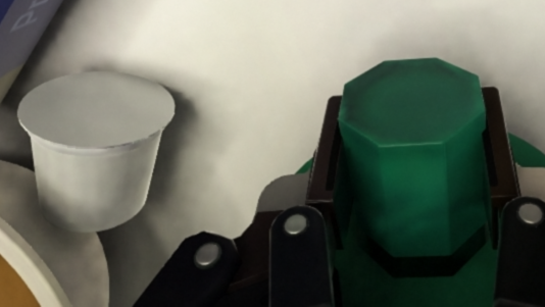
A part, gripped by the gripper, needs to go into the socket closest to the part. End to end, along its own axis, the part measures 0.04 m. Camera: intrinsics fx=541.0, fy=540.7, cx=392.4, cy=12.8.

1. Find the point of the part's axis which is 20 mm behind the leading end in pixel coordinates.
[415, 151]
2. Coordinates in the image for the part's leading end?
[420, 203]
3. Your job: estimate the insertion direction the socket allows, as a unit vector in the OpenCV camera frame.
[0.10, 0.88, 0.46]
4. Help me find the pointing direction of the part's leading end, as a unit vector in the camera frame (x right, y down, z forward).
[0.10, 0.89, 0.45]
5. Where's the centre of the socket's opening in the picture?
[421, 218]
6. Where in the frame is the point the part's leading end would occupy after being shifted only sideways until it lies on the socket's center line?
[420, 211]
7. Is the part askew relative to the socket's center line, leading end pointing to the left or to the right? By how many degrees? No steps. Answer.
0 degrees
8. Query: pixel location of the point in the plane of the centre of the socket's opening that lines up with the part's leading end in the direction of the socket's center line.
[421, 210]
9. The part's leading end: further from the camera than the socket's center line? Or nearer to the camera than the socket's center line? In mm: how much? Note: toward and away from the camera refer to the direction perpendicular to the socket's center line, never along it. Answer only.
2.9 mm further
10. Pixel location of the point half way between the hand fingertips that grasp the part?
[415, 113]
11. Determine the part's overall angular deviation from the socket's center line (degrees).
1
